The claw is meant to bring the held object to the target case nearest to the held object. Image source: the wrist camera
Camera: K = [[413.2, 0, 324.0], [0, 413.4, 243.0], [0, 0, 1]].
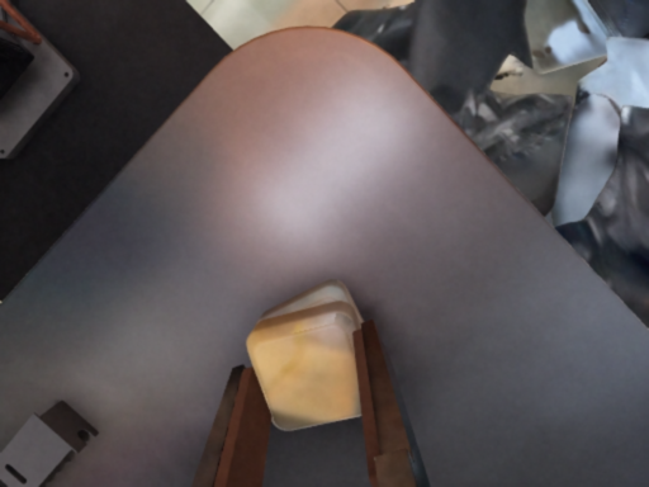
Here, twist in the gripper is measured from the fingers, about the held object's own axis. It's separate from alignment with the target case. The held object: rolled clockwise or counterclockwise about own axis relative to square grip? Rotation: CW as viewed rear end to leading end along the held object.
Clockwise
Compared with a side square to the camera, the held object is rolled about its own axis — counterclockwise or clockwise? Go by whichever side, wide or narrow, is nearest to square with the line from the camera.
Counterclockwise
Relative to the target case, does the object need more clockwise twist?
No.
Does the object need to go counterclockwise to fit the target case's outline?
Yes
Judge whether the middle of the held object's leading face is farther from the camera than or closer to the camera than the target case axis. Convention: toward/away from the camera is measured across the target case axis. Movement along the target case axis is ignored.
Farther
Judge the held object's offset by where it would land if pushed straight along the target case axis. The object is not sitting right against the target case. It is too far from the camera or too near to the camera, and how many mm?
Too far from the camera, by 1.7 mm.
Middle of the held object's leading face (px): [315, 358]
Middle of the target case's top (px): [315, 351]
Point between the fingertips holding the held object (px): [311, 366]
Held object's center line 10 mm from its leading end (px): [311, 373]
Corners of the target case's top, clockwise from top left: [252, 330], [335, 290], [378, 373], [296, 410]
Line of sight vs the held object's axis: 26 degrees
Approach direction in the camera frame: [0.08, -0.13, 0.99]
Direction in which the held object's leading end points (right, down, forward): [0.10, -0.16, 0.98]
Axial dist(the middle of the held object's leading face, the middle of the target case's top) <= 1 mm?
Yes
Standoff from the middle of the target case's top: 0.9 mm
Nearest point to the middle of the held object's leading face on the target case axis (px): [315, 352]
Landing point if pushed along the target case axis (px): [315, 357]
